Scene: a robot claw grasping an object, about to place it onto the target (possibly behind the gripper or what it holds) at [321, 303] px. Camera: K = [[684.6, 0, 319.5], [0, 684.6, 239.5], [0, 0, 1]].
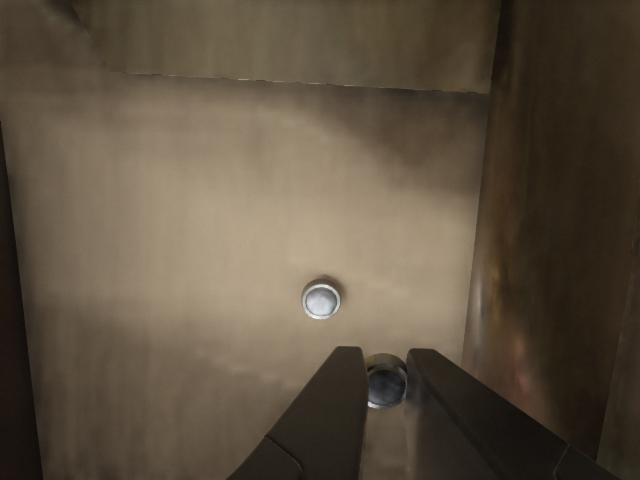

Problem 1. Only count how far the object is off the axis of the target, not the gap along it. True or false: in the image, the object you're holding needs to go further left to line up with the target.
True

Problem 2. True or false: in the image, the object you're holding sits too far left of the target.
False

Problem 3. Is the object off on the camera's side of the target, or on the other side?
the camera's side

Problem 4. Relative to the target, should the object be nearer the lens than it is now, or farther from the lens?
Farther
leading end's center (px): x=381, y=376
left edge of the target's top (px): x=301, y=305
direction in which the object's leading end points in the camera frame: [-0.01, -0.33, 0.94]
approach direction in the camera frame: [-0.02, -0.32, 0.95]
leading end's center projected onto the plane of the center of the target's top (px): x=362, y=280
